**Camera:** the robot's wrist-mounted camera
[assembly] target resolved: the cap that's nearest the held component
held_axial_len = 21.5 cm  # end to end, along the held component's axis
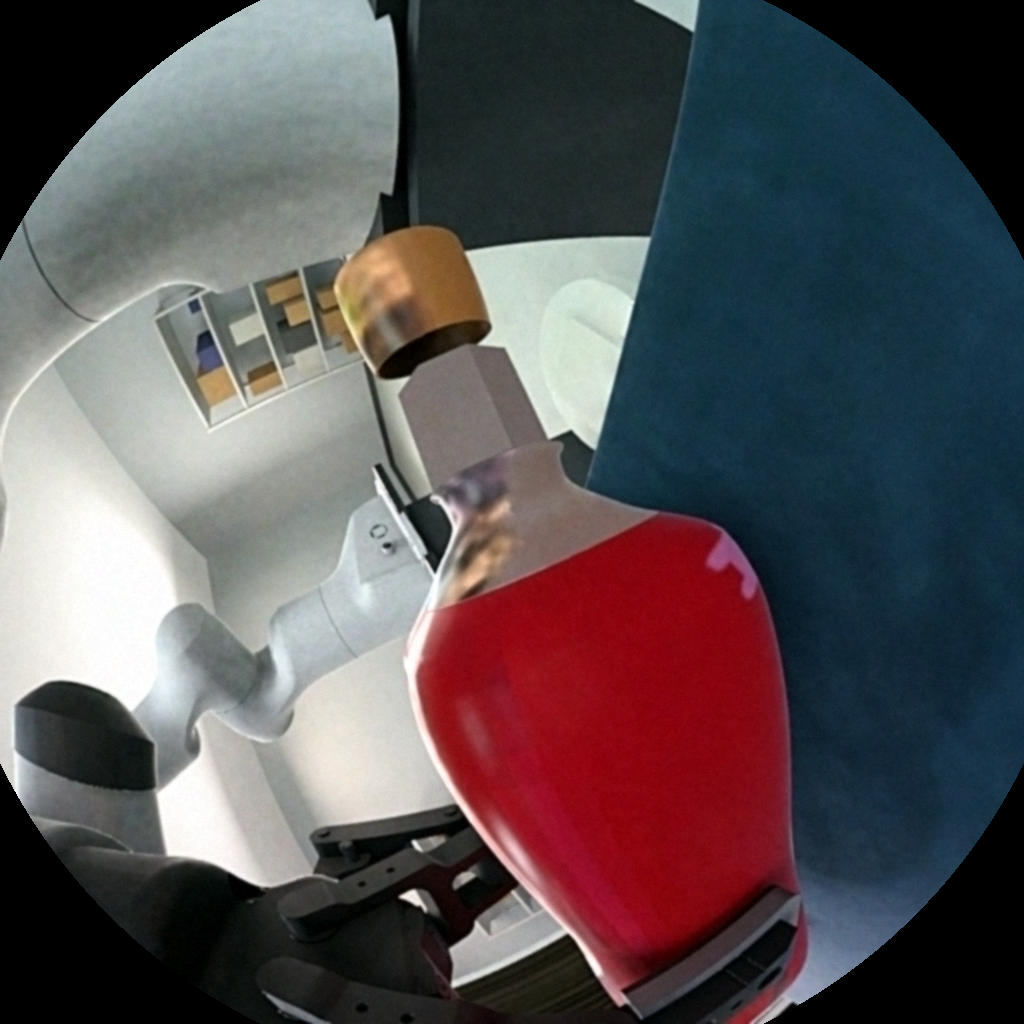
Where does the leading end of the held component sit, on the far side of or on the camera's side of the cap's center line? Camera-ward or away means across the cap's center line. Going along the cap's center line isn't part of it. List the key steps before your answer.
Leading end at (455, 379), cap at (433, 351)
Gap along the axis ≈ 8.6 mm
Pushed straight in, it lands at (439, 344)
Its miss has a component of 4.4 px towards the camera
Scale that way ≈ 1.32 px/mm
Offset = 4.4 / 1.32 = 3.3 mm
=> Camera's side
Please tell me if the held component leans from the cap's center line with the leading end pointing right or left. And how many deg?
Right, 1°
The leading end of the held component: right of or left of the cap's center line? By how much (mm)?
Right, 1.8 mm
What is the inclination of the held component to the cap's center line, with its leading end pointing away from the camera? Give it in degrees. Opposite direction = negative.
16
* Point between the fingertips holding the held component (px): (684, 857)
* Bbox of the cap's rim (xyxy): [378, 321, 488, 379]
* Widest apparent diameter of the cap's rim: 120 px
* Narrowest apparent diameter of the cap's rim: 34 px
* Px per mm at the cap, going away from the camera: 1.3
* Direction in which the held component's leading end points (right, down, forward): [-0.39, -0.92, 0.11]
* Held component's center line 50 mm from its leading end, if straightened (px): (549, 591)
